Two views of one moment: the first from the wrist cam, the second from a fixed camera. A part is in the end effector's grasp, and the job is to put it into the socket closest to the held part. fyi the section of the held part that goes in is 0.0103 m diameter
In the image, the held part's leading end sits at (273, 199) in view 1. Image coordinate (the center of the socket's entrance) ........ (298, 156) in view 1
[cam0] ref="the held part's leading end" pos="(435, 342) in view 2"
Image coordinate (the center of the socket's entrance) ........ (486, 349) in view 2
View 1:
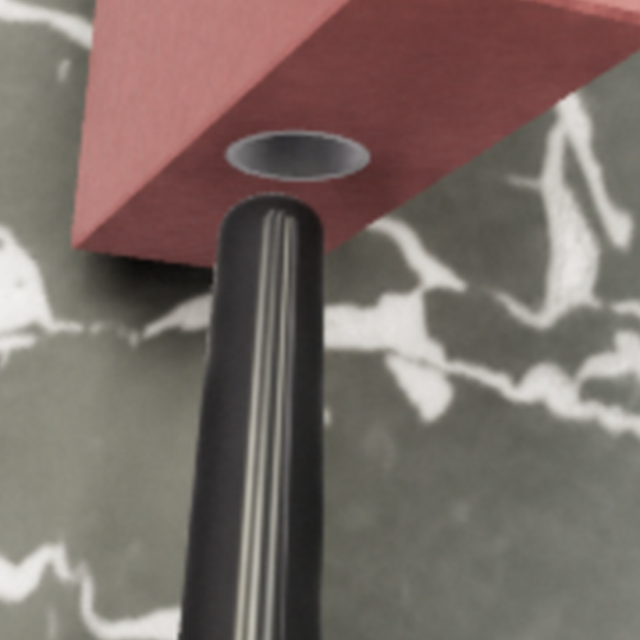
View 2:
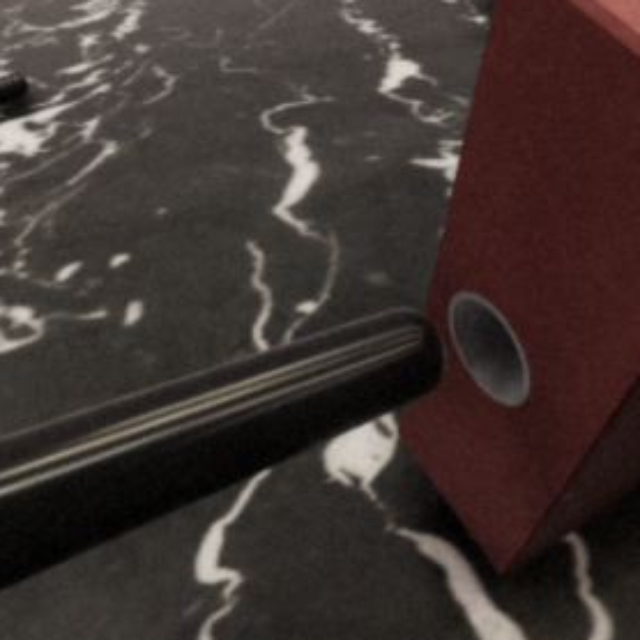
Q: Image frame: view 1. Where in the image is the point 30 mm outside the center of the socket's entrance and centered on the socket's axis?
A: (284, 514)
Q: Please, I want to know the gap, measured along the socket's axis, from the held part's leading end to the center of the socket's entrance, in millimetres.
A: 4.7 mm
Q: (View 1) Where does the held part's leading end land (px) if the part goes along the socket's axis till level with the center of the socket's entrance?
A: (275, 147)
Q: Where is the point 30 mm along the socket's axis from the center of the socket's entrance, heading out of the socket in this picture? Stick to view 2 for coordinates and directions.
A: (214, 497)
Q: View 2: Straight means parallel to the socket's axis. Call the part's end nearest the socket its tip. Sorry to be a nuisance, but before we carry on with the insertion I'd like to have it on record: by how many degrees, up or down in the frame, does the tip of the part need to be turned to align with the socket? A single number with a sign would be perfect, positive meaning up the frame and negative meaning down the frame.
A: +5°
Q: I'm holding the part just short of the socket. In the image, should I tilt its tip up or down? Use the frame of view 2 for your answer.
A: Up
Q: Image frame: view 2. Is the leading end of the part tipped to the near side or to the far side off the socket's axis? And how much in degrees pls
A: Far side, 5°
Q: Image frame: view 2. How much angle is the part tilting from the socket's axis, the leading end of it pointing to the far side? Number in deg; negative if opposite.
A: 5
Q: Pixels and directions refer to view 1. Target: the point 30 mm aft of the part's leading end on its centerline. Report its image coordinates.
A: (256, 563)
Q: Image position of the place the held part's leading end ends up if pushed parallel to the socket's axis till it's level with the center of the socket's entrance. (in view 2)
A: (473, 322)
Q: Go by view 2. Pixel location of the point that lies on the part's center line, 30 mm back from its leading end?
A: (137, 460)
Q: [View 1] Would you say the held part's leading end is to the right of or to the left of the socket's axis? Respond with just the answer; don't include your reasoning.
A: Left
